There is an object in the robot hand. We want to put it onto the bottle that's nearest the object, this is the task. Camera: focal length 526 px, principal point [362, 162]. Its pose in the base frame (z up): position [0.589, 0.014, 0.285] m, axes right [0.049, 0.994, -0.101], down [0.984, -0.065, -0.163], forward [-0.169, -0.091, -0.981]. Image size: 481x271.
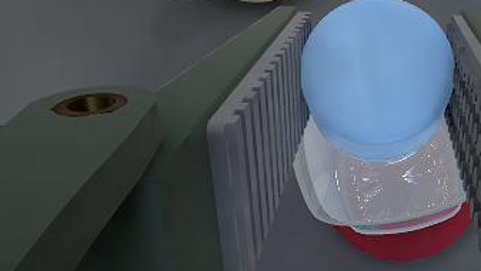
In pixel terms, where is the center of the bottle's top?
[379, 103]

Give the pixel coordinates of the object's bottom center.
[377, 95]

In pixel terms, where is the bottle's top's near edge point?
[395, 166]

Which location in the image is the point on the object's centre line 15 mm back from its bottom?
[377, 73]

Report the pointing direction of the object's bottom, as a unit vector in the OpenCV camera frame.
[0.03, 0.16, 0.99]

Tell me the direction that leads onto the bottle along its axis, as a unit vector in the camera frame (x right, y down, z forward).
[0.10, 0.16, 0.98]

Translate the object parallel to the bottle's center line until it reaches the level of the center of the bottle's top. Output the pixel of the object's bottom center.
[381, 110]

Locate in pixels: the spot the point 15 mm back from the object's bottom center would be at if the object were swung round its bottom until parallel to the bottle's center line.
[371, 73]

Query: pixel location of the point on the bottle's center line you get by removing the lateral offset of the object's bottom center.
[374, 87]

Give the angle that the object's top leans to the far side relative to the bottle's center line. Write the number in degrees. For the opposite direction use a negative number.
-1

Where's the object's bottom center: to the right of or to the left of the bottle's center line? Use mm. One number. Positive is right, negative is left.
0

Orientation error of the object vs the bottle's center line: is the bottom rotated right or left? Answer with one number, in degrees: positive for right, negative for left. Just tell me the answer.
-4

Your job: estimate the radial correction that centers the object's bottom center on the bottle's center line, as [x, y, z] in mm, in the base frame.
[-1.9, -0.5, 0.0]

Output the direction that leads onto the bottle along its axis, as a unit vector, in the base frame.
[0.00, 0.00, -1.00]

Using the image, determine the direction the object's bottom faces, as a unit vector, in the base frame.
[0.00, -0.07, -1.00]
